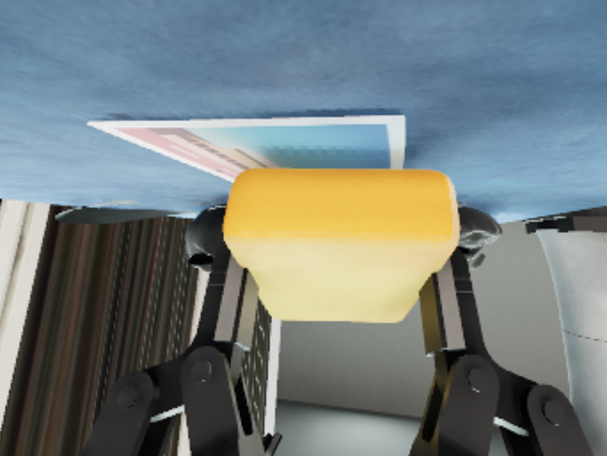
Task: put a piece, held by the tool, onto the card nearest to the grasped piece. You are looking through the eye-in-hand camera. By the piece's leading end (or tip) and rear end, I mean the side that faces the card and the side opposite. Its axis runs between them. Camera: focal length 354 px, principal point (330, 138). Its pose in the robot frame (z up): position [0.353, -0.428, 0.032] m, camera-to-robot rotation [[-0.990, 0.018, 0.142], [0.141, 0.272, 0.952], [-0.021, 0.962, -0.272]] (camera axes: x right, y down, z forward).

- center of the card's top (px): (297, 168)
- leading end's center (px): (338, 230)
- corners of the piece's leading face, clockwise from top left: (240, 162), (443, 166), (396, 269), (278, 266)
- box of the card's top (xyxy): [92, 117, 406, 189]
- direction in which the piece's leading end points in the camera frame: [0.02, -0.79, 0.61]
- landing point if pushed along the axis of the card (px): (339, 169)
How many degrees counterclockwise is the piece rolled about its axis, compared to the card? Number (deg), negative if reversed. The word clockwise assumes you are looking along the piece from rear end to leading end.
-7
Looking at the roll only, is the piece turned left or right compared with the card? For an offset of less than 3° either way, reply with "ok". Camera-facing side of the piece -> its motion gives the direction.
right
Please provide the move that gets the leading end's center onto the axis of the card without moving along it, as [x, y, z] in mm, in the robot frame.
[19.2, -3.1, 0.0]
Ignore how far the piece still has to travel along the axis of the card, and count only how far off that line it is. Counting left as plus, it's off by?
-19.5 mm
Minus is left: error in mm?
19.5 mm
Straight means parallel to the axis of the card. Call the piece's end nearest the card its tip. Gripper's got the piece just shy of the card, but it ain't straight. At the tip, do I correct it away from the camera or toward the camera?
Toward
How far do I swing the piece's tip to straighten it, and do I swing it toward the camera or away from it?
22°, toward the camera
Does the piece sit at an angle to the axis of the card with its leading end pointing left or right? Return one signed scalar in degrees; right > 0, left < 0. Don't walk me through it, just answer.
1
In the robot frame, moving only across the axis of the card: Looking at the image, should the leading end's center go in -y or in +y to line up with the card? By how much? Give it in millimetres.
Unclear from this view: somewhere between 9.0 mm -y and 2.0 mm +y. I'd look again from closer, or from another side.
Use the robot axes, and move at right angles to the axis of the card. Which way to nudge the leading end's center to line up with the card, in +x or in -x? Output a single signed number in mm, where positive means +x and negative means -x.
19.2
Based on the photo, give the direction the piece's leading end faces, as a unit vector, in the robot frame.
[0.05, 0.37, -0.93]
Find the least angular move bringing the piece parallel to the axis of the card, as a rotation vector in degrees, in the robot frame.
[-22, 3, 0]
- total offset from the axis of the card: 19.5 mm
